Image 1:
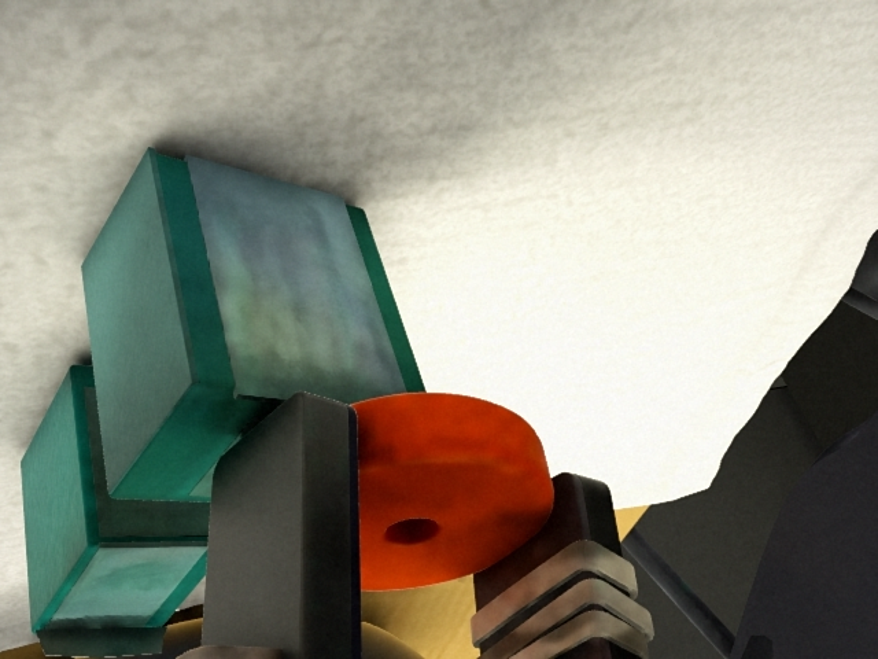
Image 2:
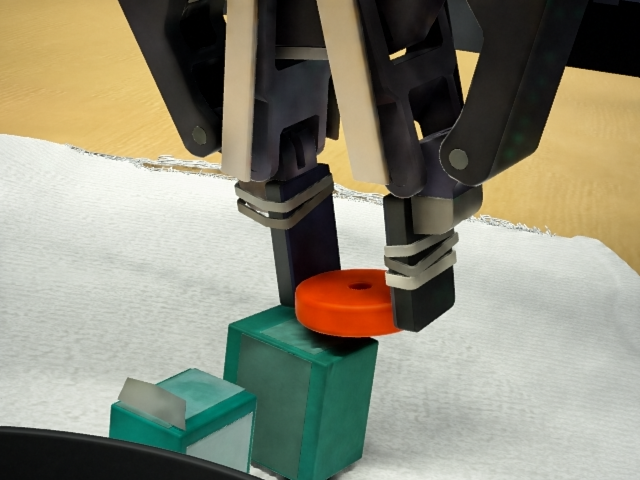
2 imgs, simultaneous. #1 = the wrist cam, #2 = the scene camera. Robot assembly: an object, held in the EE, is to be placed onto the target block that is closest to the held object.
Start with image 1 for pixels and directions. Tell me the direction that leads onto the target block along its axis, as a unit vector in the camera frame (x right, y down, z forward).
[-0.29, -0.79, 0.54]
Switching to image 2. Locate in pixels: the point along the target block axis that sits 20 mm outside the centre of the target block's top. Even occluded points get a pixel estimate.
[312, 262]
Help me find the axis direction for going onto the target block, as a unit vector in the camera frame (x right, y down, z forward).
[-0.12, 0.94, 0.32]
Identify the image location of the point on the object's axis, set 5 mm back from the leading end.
[360, 300]
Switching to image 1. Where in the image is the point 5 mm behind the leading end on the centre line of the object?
[407, 501]
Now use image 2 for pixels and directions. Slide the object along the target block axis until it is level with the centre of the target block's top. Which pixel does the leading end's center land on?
[358, 335]
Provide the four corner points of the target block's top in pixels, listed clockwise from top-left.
[228, 320], [285, 299], [380, 336], [326, 361]
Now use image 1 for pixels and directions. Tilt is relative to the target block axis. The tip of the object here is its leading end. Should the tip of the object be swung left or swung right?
It should be swung left.
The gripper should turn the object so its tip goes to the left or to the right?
So the tip goes to the left.
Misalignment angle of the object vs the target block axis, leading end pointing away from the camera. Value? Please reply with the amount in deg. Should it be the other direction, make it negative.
4
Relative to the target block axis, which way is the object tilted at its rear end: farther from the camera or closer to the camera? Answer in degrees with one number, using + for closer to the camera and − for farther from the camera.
4
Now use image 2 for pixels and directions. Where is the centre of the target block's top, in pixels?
[304, 328]
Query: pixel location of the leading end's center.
[360, 317]
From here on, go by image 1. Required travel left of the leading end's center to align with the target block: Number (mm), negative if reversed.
15
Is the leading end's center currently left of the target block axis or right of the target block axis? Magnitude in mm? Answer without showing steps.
right, 15 mm
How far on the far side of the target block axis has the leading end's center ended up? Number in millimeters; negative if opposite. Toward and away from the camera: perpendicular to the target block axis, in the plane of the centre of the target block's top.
1
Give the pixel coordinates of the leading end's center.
[402, 467]
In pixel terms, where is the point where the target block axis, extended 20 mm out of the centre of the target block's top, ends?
[311, 606]
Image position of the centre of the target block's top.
[278, 460]
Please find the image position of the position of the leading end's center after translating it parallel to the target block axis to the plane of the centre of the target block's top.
[391, 431]
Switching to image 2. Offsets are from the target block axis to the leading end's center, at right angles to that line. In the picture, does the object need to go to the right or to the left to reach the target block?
It needs to go to the left.
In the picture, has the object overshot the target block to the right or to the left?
It has overshot to the right.
